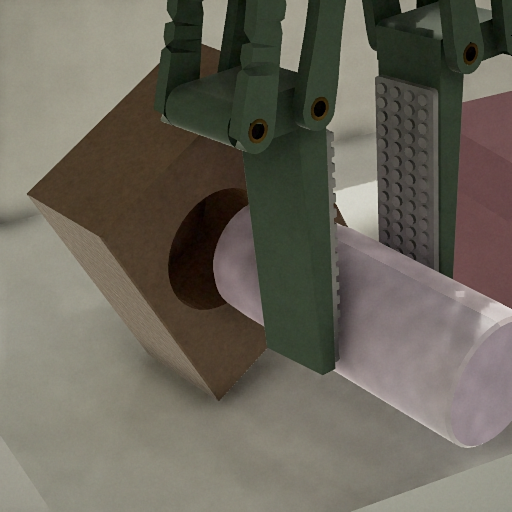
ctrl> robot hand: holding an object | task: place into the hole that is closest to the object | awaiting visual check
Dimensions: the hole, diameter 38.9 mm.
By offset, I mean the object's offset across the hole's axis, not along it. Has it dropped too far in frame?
No
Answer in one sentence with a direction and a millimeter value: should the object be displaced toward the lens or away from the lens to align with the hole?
It should be displaced 11.2 mm toward the lens.
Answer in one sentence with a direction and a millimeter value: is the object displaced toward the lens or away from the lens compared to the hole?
It is displaced 11.2 mm away from the lens.
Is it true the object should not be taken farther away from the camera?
Yes
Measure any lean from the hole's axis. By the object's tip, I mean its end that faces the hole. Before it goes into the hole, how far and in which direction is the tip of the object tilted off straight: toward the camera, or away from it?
2° toward the camera
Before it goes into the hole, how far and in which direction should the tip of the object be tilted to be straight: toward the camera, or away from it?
2° away from the camera
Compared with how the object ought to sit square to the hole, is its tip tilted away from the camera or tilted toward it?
Toward it
